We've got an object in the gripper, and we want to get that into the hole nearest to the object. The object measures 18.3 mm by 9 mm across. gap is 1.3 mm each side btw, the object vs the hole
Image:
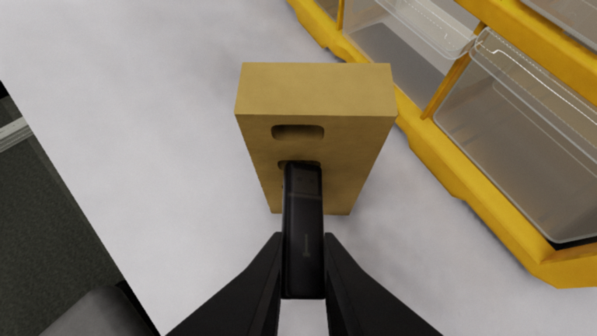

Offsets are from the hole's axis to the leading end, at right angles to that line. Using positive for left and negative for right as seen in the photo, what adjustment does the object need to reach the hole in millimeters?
+1.7 mm
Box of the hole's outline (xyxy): [277, 160, 320, 171]
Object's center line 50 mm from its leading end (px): (302, 276)
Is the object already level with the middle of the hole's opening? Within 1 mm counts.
Yes
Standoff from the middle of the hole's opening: 0.5 mm
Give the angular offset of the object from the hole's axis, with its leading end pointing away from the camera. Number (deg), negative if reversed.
1
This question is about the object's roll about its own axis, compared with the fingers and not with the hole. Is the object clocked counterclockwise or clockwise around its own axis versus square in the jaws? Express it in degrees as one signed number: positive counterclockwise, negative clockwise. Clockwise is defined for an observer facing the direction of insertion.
-20
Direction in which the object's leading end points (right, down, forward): [0.01, -0.89, 0.46]
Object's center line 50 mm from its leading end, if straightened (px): (299, 276)
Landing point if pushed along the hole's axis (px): (302, 165)
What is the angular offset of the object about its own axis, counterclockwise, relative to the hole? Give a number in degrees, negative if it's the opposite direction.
-21
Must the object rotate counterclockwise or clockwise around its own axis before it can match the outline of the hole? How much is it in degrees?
Counterclockwise, 21°
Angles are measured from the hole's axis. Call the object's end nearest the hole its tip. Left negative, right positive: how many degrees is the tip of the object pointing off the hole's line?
-2°
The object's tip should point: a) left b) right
b
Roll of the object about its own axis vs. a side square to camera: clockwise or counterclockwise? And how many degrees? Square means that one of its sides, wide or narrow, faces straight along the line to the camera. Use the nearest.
Clockwise, 20°
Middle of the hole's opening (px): (299, 165)
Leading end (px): (302, 166)
